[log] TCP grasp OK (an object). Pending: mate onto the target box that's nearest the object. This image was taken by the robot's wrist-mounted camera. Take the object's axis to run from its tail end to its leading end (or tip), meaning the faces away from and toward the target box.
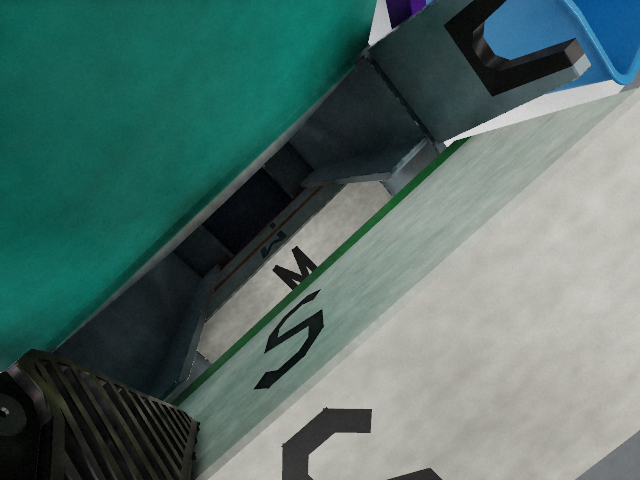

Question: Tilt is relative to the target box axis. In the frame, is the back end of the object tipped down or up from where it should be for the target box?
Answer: down

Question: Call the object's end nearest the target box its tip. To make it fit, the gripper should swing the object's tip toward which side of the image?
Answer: Left
